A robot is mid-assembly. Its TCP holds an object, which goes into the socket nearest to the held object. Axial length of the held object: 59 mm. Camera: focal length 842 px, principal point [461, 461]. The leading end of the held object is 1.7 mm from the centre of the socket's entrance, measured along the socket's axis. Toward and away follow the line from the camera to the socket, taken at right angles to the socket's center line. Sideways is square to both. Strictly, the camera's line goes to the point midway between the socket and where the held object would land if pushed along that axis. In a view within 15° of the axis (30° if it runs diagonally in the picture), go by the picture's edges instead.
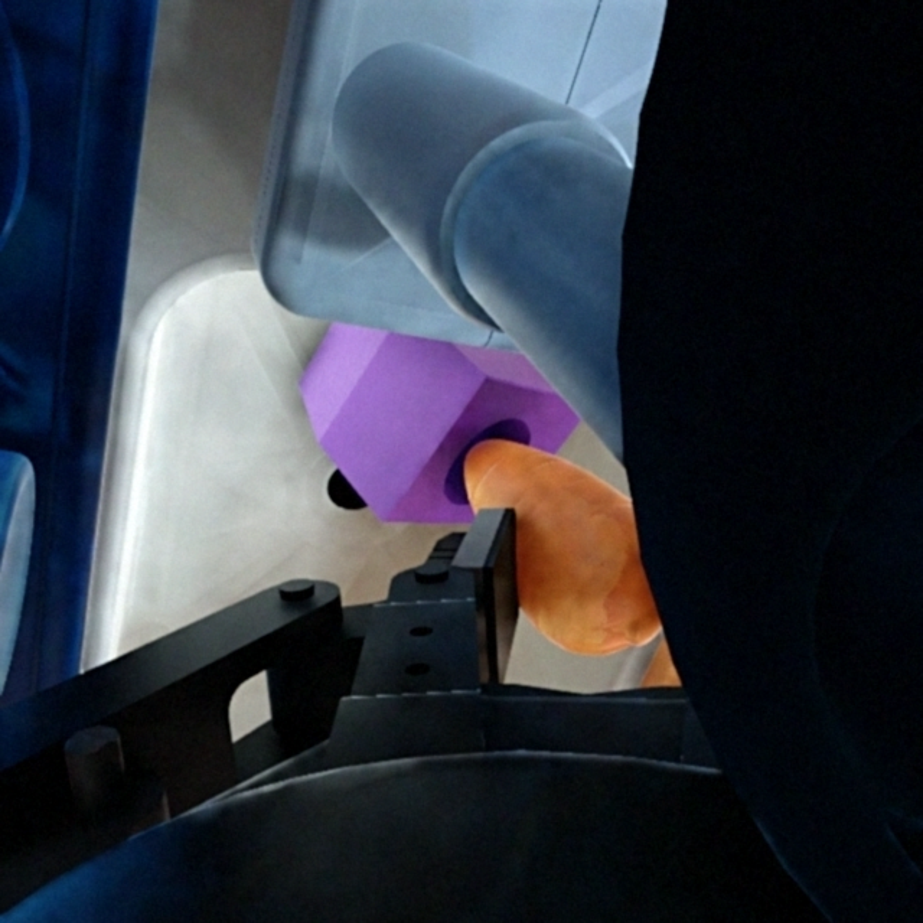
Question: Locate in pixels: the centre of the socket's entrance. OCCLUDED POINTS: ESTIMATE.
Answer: [488, 462]
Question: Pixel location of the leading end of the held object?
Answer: [478, 449]
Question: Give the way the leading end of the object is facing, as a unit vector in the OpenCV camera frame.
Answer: [-0.53, -0.59, 0.61]
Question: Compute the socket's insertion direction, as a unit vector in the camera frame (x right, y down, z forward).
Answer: [-0.59, -0.64, 0.49]
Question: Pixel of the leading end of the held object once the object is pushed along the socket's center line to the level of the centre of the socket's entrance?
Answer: [474, 444]
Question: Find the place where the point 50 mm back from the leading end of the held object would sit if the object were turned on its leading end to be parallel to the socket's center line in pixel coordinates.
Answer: [629, 609]
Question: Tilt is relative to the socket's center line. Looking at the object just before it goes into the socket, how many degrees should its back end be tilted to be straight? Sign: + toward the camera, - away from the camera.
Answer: -8°
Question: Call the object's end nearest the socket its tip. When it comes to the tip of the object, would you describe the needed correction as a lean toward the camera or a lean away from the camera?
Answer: Toward
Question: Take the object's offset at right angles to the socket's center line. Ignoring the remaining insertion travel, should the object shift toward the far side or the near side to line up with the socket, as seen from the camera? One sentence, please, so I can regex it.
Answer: It should shift toward the far side.
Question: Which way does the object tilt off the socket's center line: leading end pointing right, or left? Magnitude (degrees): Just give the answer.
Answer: 0°
